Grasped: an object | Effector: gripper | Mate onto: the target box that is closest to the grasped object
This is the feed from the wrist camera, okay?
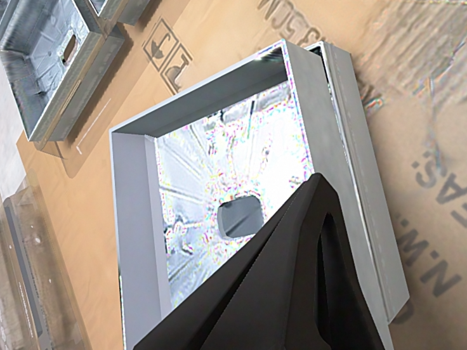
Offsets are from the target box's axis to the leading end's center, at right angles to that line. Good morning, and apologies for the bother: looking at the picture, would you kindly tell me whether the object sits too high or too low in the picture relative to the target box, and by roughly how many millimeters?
Too low, by 11.8 mm
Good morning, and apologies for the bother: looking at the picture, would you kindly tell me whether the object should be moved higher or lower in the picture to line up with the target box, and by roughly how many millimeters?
Higher, by 11.8 mm
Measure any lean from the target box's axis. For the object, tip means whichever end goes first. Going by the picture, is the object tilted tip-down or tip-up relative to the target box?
tip-down
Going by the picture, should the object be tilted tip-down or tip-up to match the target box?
tip-up
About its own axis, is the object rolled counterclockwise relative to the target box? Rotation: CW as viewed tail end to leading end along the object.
yes
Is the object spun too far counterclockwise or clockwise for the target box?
Counterclockwise
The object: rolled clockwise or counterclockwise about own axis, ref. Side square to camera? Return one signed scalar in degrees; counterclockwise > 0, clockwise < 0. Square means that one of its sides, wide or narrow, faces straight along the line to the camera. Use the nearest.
2
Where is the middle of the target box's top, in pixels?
(246, 193)
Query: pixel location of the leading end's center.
(243, 217)
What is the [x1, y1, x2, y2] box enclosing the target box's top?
[157, 38, 391, 325]
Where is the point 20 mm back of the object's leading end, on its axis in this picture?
(215, 221)
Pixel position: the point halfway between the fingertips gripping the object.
(321, 185)
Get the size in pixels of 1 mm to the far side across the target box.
1.4
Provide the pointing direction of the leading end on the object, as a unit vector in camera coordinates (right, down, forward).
[0.56, 0.13, 0.82]
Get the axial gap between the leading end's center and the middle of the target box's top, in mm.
8.1
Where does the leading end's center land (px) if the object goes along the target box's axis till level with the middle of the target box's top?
(253, 214)
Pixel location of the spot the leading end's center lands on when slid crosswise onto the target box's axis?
(237, 194)
